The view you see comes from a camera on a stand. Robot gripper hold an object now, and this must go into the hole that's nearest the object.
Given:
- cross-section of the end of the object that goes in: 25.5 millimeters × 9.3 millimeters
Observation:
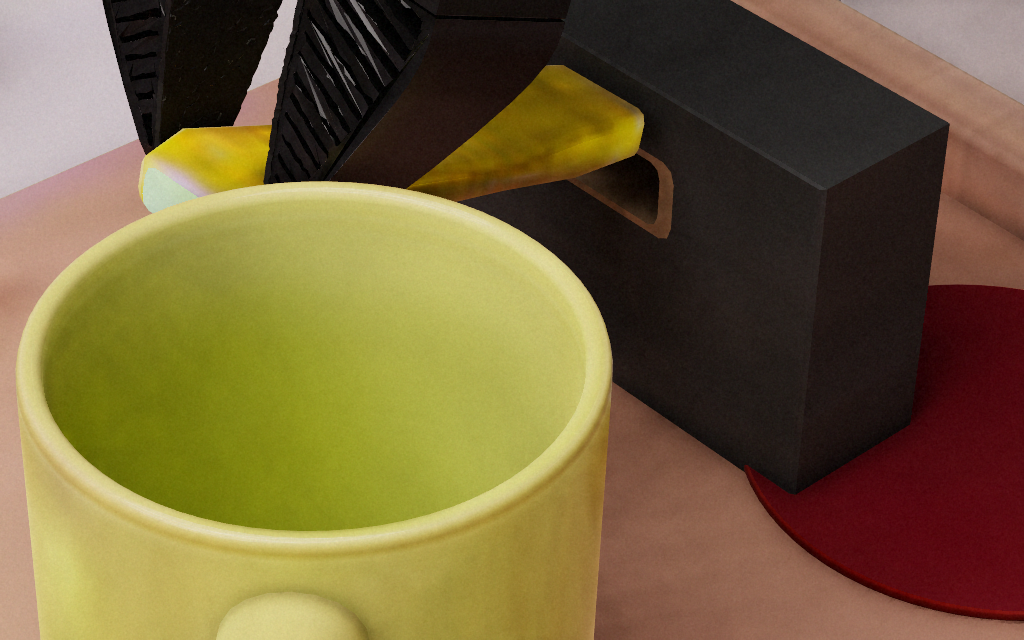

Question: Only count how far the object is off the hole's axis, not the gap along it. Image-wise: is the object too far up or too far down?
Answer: Too far up

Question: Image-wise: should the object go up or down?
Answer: Down

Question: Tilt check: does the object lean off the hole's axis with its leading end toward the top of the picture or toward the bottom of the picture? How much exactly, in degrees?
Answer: Down, 10°

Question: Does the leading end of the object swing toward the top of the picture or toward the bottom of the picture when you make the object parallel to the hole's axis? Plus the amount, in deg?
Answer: Up, 10°

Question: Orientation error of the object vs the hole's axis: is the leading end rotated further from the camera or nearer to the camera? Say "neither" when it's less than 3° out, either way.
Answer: Further

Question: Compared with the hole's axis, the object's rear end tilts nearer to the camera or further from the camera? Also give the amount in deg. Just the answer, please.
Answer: Nearer, 11°

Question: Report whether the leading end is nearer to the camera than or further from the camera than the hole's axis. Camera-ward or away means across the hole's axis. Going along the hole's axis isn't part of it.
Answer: Nearer

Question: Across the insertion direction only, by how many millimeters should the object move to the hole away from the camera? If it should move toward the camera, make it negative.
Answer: +11 mm
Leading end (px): x=599, y=108
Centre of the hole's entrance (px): x=600, y=162
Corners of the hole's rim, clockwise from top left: x=544, y=96, x=660, y=168, x=656, y=229, x=542, y=157
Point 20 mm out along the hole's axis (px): x=514, y=205
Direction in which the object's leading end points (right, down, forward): [0.70, -0.18, 0.69]
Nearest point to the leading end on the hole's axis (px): x=586, y=169
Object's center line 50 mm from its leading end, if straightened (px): x=374, y=219
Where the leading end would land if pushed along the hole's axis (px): x=613, y=101
